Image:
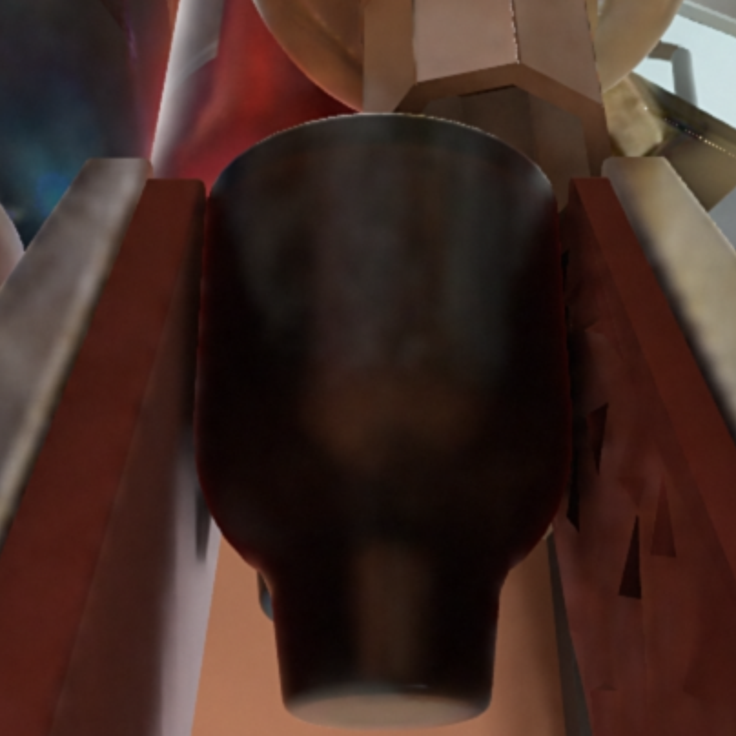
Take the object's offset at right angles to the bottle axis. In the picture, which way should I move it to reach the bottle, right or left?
right

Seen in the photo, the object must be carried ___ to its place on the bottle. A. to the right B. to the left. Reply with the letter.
A

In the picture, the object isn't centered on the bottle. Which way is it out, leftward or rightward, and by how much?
Leftward, 6 mm

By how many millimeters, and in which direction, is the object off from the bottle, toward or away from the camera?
1 mm toward the camera

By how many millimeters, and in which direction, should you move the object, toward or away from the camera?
1 mm away from the camera

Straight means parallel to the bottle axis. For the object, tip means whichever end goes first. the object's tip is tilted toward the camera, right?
yes

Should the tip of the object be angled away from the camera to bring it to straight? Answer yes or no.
yes

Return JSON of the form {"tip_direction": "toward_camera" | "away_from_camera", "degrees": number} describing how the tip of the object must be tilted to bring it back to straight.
{"tip_direction": "away_from_camera", "degrees": 14}
